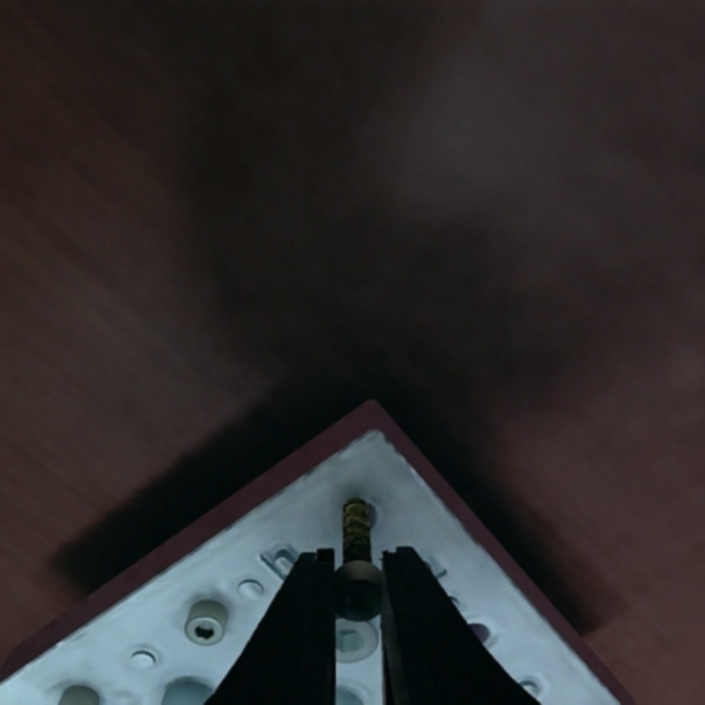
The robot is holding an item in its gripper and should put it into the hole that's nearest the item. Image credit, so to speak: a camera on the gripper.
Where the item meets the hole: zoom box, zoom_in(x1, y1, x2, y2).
zoom_in(240, 460, 480, 700)
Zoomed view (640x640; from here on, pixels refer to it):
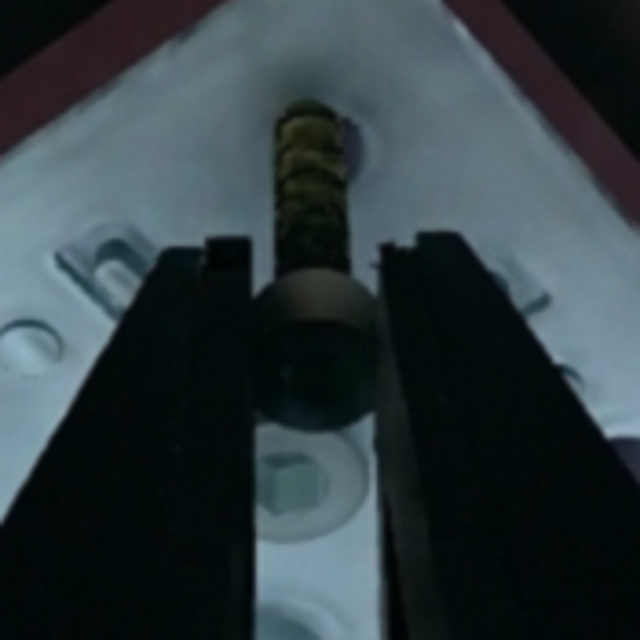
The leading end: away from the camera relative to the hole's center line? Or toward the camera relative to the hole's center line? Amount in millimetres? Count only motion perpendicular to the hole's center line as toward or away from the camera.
3.4 mm toward
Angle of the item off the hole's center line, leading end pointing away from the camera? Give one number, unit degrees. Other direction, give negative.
+2.5
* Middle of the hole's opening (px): [318, 152]
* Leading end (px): [306, 120]
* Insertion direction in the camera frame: [-0.01, -0.39, 0.92]
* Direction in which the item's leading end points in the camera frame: [-0.02, -0.35, 0.94]
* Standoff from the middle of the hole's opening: 0.8 mm
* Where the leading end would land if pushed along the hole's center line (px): [306, 113]
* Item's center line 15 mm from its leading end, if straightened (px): [309, 272]
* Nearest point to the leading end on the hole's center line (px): [319, 159]
